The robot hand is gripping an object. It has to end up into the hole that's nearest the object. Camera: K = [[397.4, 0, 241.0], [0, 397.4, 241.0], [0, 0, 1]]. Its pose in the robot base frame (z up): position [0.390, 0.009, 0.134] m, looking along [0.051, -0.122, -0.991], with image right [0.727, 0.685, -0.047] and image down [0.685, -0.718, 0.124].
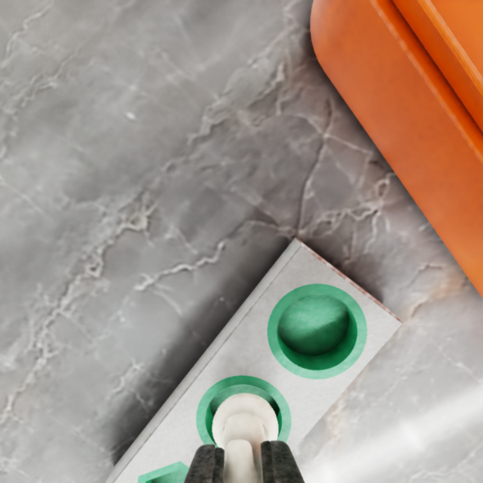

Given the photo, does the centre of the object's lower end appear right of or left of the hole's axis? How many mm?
0.6 mm right

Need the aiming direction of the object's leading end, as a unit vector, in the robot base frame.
[-0.03, 0.03, -1.00]

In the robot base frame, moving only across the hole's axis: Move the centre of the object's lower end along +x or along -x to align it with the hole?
+x

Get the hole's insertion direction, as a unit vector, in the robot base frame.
[0.00, 0.00, -1.00]

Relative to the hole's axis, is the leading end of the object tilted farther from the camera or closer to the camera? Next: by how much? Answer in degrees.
2° closer

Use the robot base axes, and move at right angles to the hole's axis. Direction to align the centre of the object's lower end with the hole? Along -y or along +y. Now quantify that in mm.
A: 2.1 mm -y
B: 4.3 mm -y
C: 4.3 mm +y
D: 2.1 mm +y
B

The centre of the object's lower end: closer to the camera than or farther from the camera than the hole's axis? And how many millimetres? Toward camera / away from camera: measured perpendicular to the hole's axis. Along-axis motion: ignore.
5.0 mm closer
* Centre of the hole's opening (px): (243, 420)
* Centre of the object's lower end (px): (245, 419)
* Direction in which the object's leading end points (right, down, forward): [0.04, -0.16, 0.99]
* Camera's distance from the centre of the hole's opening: 13.4 cm
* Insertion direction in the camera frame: [0.05, -0.12, 0.99]
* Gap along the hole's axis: 7.4 mm
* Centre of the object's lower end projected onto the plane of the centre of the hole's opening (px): (246, 405)
